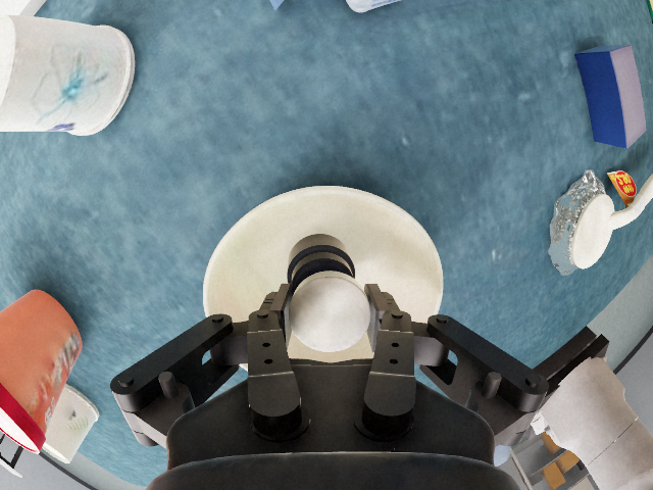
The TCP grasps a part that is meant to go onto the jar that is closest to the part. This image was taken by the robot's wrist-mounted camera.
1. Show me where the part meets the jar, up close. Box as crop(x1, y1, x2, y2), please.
crop(260, 240, 390, 370)
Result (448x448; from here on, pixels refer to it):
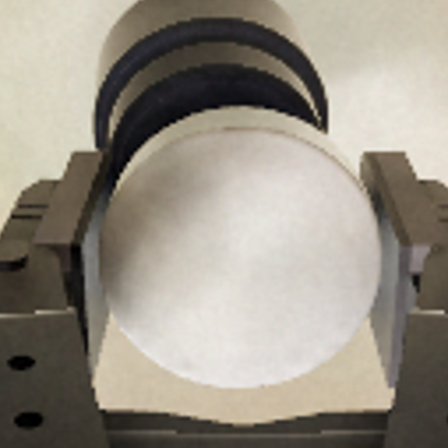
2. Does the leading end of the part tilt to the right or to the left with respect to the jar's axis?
Right
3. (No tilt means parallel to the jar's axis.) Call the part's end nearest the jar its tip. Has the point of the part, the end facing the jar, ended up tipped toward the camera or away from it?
Away from it
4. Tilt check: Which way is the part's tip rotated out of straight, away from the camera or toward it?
The tip is rotated 16° away from the camera.
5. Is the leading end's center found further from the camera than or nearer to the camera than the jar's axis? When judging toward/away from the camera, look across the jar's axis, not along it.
Further
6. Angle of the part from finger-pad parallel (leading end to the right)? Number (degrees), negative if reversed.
0
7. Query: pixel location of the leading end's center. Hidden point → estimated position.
(239, 234)
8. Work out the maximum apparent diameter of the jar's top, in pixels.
217 px
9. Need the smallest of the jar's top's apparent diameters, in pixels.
181 px
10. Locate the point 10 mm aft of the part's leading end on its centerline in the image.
(240, 259)
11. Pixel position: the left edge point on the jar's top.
(111, 186)
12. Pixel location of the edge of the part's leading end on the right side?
(370, 212)
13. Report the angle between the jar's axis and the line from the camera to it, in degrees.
33°
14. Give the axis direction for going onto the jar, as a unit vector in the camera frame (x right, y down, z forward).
[-0.10, -0.40, 0.91]
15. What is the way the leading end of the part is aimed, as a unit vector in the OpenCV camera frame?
[0.00, -0.14, 0.99]
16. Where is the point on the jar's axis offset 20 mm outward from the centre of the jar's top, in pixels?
(231, 244)
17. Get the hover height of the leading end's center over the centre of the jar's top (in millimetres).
10 mm
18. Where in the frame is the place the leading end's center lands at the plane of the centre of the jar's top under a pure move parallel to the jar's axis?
(233, 198)
